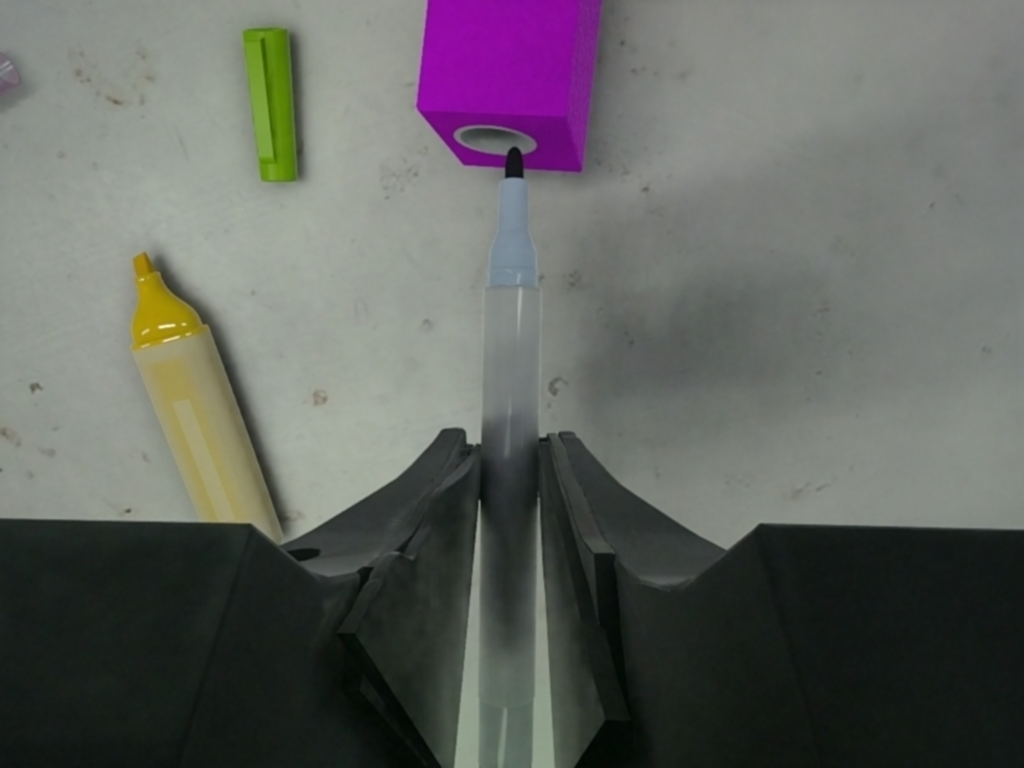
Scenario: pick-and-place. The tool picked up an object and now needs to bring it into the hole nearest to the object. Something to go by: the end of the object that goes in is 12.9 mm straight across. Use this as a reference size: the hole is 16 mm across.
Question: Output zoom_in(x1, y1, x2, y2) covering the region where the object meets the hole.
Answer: zoom_in(320, 60, 630, 370)
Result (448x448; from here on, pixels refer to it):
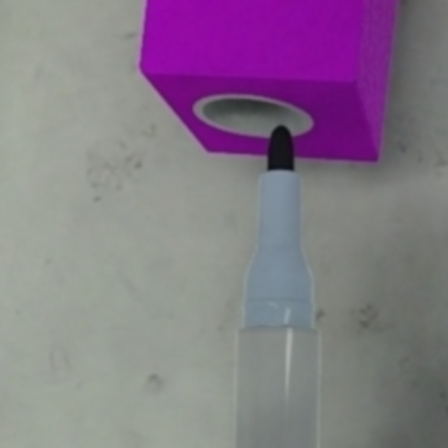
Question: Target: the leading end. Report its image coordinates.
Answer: x=281, y=125
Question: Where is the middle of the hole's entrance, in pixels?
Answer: x=253, y=117
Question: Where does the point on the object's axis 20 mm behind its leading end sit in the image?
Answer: x=279, y=257
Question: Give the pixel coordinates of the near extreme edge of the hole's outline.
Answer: x=254, y=99
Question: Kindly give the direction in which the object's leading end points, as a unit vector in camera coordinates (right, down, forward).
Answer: [0.02, -1.00, -0.03]
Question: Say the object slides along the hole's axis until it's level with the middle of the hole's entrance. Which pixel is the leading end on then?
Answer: x=282, y=112
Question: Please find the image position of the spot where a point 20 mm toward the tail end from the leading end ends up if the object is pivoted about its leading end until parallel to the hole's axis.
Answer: x=266, y=257
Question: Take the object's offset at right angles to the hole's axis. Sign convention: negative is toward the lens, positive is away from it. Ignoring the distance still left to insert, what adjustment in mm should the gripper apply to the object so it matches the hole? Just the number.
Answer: 3.8
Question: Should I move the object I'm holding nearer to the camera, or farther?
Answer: I should move it farther.
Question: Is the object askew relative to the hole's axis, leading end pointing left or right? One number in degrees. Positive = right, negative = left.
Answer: -5.6
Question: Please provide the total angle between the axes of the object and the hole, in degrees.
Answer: 5.7
